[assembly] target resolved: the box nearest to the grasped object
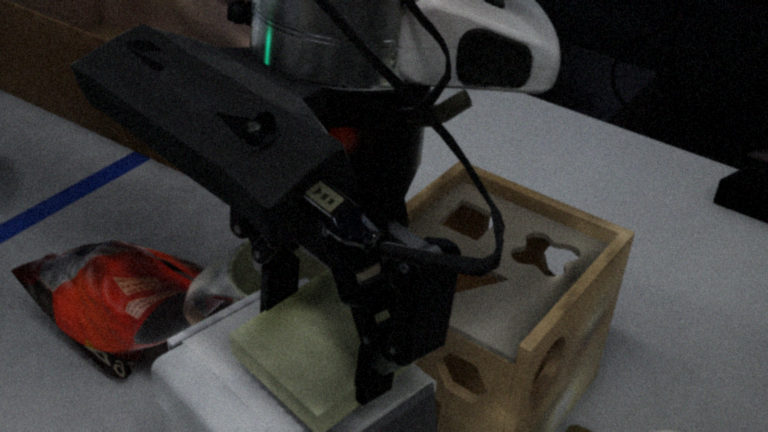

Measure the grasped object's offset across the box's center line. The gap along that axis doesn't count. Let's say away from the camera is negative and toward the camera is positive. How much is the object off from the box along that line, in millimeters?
+5.3 mm

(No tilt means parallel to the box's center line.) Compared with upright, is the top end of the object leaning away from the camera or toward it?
toward

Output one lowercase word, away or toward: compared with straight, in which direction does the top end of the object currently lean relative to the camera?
toward

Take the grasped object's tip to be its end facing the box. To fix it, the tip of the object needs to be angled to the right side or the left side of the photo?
It needs to be angled to the left side.

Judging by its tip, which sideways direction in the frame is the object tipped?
Right

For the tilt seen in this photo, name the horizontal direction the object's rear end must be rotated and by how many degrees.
Right, 5°

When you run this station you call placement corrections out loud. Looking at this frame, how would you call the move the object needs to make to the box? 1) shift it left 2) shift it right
1
